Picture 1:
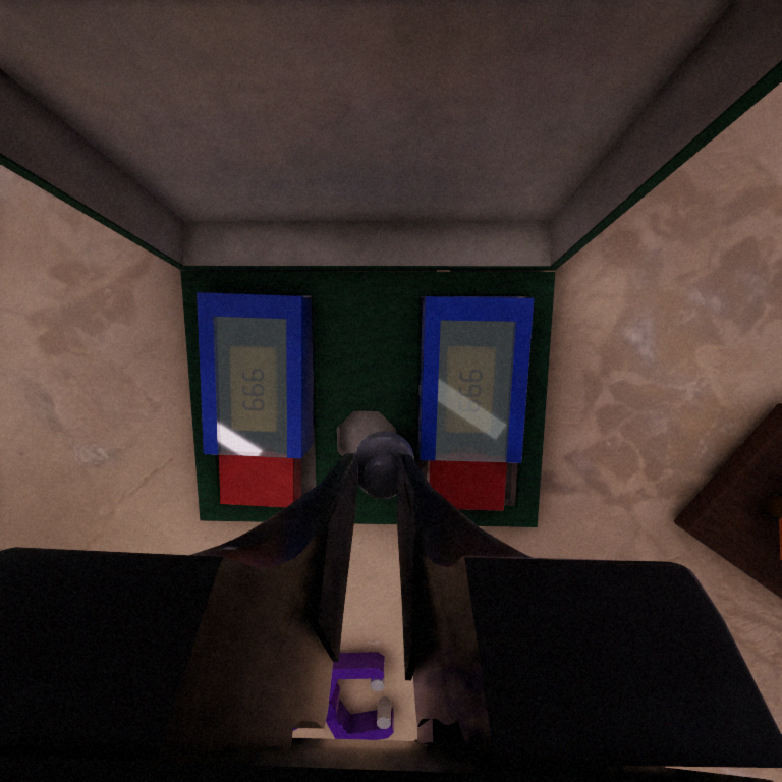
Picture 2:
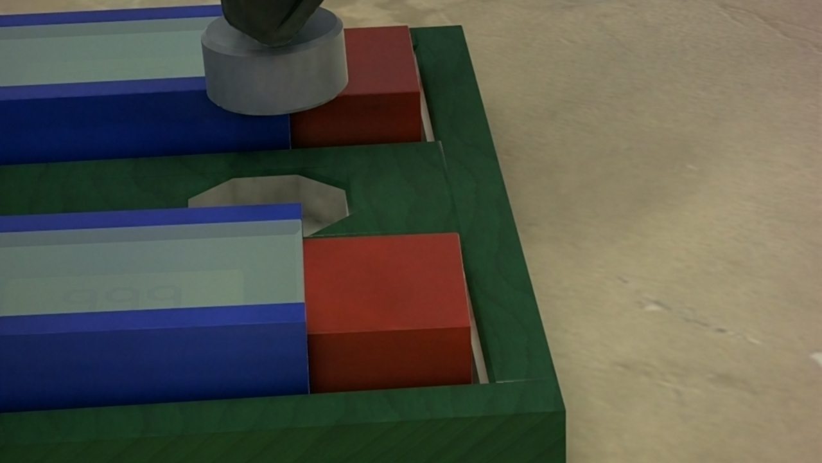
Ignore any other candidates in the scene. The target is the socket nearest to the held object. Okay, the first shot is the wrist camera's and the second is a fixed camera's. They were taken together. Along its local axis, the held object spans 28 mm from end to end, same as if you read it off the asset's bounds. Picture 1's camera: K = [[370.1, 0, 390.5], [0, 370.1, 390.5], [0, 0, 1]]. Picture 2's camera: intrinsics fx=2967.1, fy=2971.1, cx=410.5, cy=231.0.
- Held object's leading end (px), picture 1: (384, 459)
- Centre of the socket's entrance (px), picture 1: (366, 440)
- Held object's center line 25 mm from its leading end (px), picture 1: (382, 478)
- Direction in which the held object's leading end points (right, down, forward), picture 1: [0.01, -0.10, 0.99]
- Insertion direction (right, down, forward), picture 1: [0.03, -0.15, 0.99]
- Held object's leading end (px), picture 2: (278, 90)
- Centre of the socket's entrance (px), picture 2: (267, 203)
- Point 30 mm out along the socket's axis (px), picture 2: (259, 50)
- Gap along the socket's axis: 18.1 mm
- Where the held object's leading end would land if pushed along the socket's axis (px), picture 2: (282, 180)
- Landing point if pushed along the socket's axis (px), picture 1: (386, 447)
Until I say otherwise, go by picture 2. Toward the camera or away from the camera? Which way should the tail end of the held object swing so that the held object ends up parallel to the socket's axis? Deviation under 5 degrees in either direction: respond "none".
none
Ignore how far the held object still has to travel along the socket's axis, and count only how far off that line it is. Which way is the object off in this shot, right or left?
It's off to the right.
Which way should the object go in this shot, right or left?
It should go left.
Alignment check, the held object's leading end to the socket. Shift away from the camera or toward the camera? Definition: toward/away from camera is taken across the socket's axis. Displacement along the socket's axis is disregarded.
Toward
